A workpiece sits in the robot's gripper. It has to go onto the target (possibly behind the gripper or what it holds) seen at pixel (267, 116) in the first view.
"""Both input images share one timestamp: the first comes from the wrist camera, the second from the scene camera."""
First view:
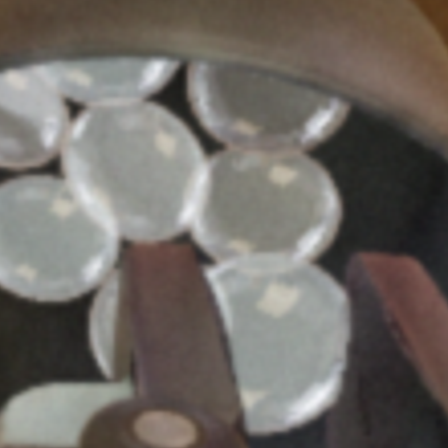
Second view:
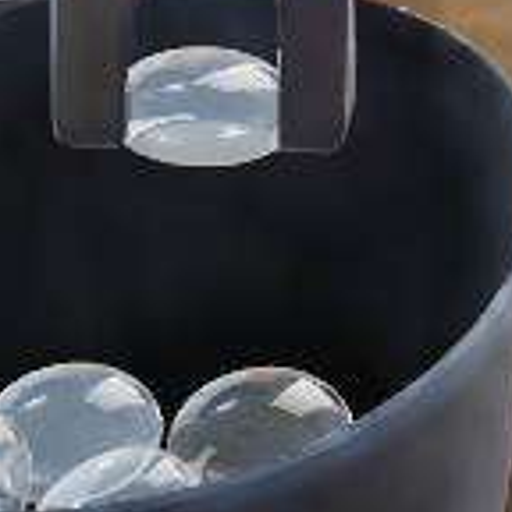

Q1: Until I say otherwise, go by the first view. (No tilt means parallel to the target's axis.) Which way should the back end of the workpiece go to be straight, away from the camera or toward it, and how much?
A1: Away from the camera, 15 degrees.
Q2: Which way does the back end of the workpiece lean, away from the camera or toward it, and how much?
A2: Toward the camera, 15 degrees.
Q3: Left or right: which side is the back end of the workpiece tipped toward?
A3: Right
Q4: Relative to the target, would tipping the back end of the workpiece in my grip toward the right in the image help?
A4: No
